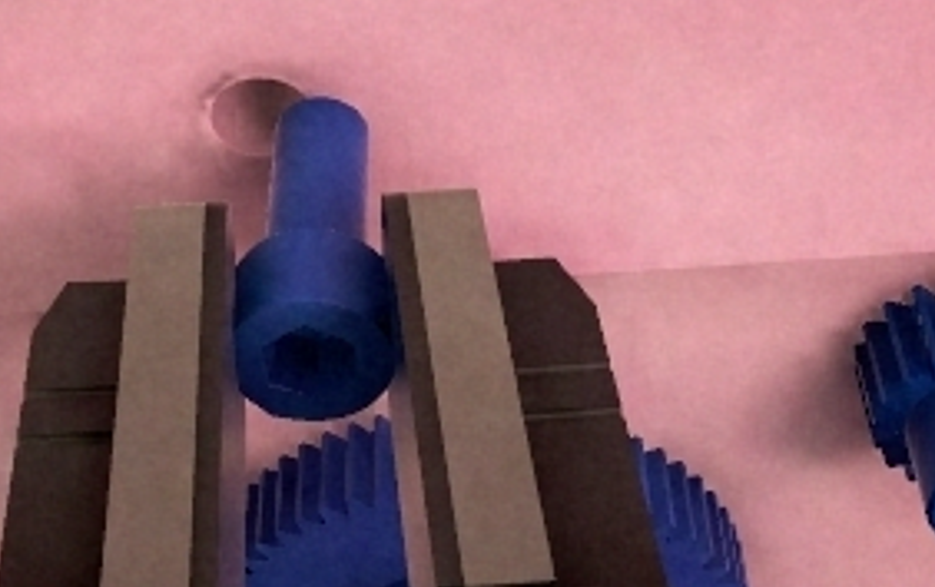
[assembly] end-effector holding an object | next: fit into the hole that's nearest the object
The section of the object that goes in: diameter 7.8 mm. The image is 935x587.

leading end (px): [322, 130]
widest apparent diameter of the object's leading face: 95 px
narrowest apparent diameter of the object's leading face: 74 px
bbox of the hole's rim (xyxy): [212, 80, 311, 156]
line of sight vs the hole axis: 41°
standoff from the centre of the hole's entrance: 1.4 mm
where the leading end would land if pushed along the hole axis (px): [322, 119]

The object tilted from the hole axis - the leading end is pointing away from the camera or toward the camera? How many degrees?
away, 3°

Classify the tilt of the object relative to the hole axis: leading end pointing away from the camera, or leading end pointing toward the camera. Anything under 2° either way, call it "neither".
away

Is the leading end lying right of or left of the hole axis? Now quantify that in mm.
right, 5.0 mm

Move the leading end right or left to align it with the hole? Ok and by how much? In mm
left, 5.0 mm
